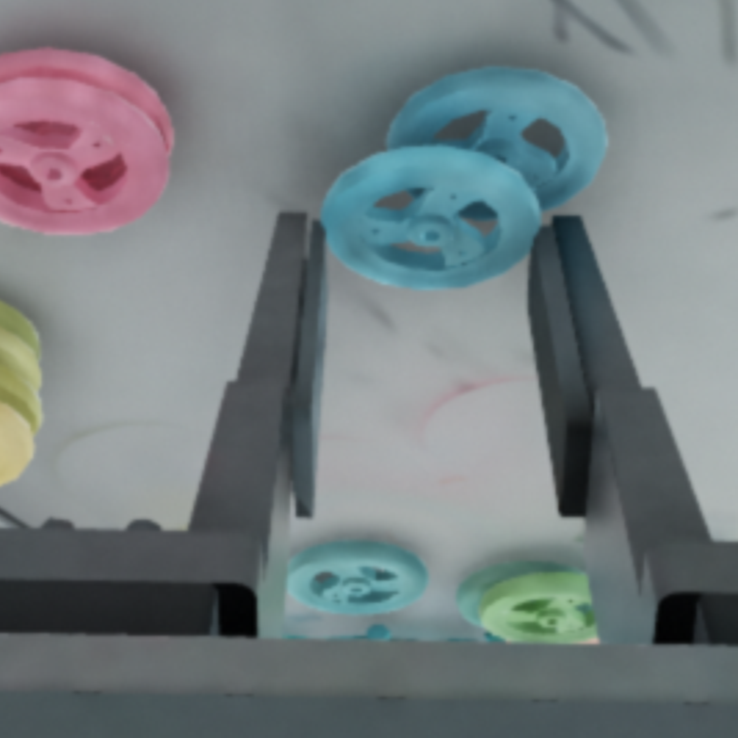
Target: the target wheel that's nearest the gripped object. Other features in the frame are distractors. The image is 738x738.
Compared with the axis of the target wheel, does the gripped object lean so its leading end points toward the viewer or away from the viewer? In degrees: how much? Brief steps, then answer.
If it were straight, the gripped object would be seen about 53° from end-on
It's seen about 54° from end-on
Its rear end leans 54 - 53 = 1° away from the viewer, so its leading end points toward the viewer
=> Toward, 1°
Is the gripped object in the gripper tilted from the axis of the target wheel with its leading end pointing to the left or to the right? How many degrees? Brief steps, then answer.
Leading end at (430, 206)
10 mm back along its center line: (431, 266)
If it were straight, that would be at (432, 266)
The difference has a component of 1.7 px to the left
At about 7.38 px/mm, that's 1.7 / 7.38 = 0.2 mm
Its rear end leans asin(0.2 / 10) = 1° that way, so its leading end points to the right
=> Right, 1°
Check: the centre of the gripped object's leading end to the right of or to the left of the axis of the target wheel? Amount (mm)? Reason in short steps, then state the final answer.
Leading end at (430, 206), target wheel at (496, 161)
Gap along the axis ≈ 2.1 mm
Pushed straight on, it lands at (429, 194)
Its miss has a component of 68.9 px to the left
Scale that way ≈ 7.16 px/mm
Offset = 68.9 / 7.16 = 9.6 mm
=> Left, 9.6 mm
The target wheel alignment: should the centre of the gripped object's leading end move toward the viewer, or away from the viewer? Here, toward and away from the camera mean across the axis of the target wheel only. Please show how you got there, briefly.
Leading end at (430, 206), target wheel at (496, 161)
Gap along the axis ≈ 2.1 mm
Pushed straight on, it lands at (429, 194)
Its miss has a component of 29.8 px away from the viewer
Scale that way ≈ 4.44 px/mm
Offset = 29.8 / 4.44 = 6.7 mm
=> Toward
